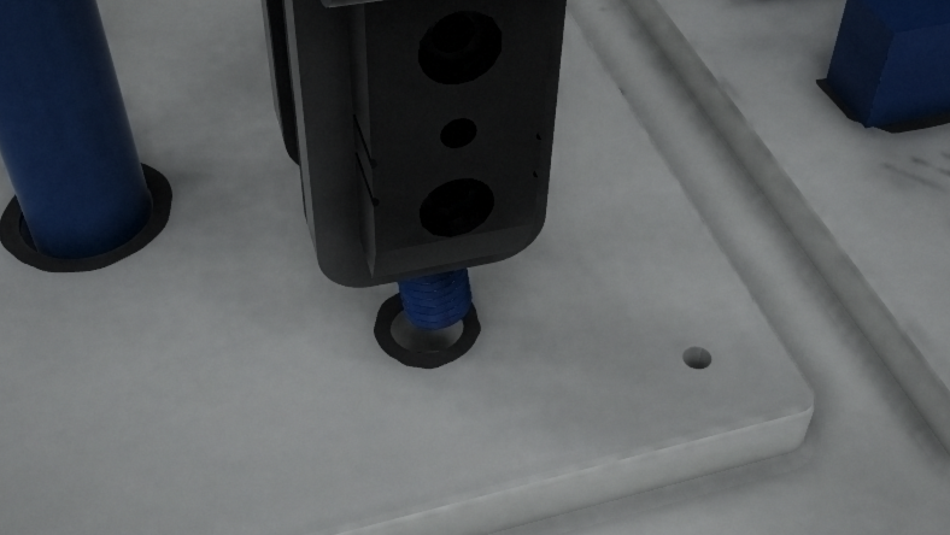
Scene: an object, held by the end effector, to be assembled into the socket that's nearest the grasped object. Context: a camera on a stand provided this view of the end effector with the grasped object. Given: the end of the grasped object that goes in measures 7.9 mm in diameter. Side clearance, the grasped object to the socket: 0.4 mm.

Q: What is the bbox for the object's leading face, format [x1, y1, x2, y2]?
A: [404, 278, 472, 330]
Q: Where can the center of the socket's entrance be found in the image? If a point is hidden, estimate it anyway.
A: [426, 324]
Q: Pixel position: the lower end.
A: [438, 303]
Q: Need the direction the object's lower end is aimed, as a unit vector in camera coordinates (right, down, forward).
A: [0.11, 0.70, 0.70]
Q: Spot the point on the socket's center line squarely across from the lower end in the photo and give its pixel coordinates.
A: [425, 291]
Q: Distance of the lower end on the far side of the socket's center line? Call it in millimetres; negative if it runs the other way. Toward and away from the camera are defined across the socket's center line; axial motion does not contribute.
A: -2
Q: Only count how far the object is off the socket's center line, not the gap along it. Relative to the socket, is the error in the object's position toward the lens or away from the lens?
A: Toward the lens
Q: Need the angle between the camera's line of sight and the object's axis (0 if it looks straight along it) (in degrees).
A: 42
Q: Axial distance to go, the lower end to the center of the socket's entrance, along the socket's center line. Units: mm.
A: 6 mm
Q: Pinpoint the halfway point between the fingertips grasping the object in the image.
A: [402, 135]
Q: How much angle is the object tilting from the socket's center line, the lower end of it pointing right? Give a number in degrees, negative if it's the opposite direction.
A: 6
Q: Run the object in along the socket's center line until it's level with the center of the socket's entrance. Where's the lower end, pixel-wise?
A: [439, 336]
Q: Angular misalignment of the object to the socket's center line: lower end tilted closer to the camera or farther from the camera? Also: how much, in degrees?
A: 1 degree farther
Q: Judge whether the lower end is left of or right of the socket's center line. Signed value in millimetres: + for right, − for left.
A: 1
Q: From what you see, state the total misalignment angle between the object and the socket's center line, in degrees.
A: 6
